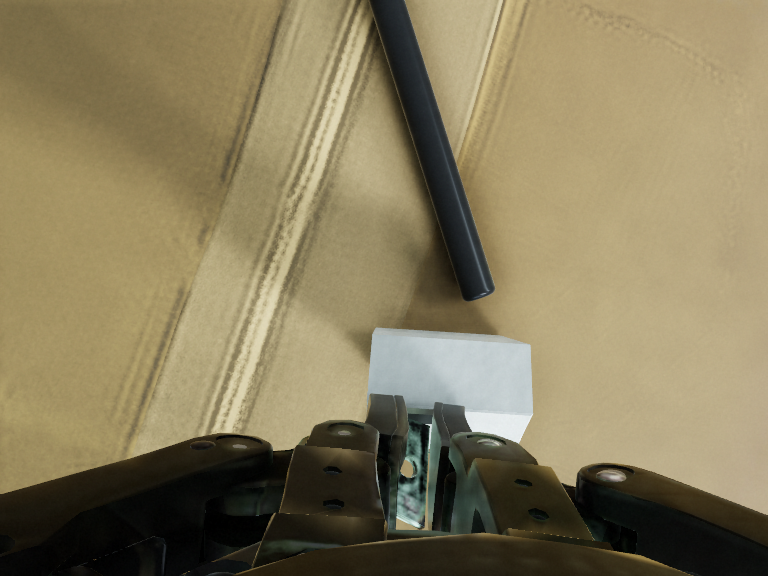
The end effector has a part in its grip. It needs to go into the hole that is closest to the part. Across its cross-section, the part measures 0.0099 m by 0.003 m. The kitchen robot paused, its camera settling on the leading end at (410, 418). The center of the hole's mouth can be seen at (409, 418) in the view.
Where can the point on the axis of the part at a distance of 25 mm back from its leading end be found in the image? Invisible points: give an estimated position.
(403, 522)
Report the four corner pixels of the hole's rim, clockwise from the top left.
(383, 411), (436, 415), (434, 424), (382, 420)
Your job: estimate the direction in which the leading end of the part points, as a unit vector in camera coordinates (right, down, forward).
[0.07, -0.86, 0.50]
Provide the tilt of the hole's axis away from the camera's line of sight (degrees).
68 degrees
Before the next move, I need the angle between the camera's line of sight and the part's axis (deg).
70 degrees
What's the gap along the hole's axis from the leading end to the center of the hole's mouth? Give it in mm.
1 mm
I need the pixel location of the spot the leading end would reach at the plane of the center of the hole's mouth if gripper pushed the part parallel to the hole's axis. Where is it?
(410, 414)
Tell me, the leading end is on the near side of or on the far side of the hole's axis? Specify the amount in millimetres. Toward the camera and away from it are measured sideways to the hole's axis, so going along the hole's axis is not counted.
near side, 3 mm
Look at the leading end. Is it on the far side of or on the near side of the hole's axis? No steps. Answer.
near side
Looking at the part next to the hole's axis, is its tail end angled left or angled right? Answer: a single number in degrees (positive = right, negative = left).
0
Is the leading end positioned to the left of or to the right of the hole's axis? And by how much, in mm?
0 mm
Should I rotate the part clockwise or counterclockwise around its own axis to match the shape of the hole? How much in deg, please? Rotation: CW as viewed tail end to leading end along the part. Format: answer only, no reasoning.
counterclockwise, 21 degrees
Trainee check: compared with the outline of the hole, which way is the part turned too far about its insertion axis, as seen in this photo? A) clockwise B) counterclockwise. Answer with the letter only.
A
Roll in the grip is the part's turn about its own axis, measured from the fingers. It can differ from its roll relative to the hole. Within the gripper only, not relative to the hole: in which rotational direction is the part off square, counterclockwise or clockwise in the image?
Clockwise
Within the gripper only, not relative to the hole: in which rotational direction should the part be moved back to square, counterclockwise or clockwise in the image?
Counterclockwise
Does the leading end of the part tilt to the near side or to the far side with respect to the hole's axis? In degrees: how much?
near side, 1 degree
